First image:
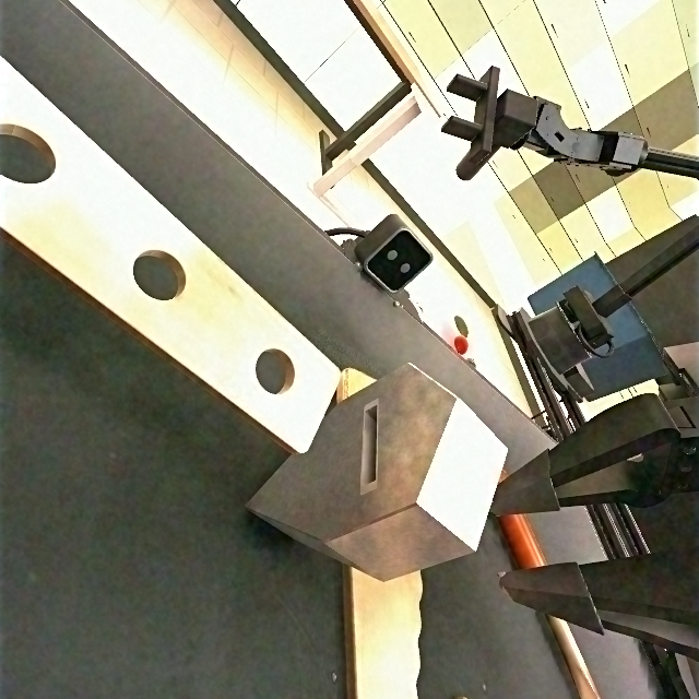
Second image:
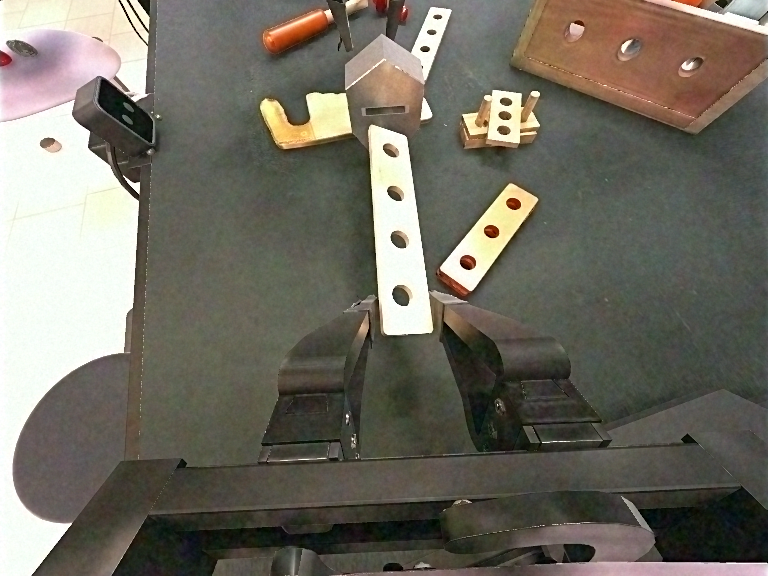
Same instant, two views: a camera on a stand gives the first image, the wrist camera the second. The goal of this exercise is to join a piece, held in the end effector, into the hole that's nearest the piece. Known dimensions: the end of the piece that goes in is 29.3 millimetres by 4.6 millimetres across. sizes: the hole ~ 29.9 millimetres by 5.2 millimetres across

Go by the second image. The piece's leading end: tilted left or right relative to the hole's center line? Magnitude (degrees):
Left, 1°
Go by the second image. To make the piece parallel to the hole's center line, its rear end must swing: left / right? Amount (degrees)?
Left, 1°
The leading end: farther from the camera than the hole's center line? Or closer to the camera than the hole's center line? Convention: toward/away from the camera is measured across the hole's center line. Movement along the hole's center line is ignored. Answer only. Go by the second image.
Farther
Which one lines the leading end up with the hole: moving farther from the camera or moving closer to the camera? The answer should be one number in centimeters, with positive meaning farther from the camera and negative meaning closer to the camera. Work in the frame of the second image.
-0.31
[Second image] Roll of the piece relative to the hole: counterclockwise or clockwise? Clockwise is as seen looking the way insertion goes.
Clockwise
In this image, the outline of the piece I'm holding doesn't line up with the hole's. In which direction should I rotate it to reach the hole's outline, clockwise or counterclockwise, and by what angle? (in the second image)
Counterclockwise, 23°.
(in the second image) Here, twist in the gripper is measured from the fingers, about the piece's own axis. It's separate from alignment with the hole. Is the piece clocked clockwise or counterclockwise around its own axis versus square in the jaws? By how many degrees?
Clockwise, 22°
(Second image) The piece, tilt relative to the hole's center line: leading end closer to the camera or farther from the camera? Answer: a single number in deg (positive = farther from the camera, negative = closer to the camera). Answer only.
0
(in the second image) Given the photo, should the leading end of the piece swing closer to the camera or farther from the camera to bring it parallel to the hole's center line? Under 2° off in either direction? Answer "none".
none
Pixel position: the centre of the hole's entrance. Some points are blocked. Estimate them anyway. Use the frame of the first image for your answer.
[370, 442]
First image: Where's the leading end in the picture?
[321, 413]
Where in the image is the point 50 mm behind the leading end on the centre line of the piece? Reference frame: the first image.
[183, 298]
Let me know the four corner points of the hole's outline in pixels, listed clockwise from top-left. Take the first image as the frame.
[365, 411], [377, 404], [375, 480], [361, 486]
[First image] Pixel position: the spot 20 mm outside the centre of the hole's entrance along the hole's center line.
[326, 405]
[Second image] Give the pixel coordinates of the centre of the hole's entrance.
[385, 110]
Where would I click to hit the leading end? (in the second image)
[387, 132]
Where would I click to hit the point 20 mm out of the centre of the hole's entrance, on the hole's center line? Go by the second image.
[387, 129]
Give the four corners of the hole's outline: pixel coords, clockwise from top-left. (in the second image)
[365, 108], [405, 105], [405, 112], [365, 115]
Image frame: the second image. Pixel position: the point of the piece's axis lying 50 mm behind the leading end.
[393, 186]
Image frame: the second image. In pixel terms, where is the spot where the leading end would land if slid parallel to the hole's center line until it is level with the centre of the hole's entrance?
[386, 114]
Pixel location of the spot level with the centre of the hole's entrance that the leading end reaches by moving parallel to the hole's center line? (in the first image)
[362, 447]
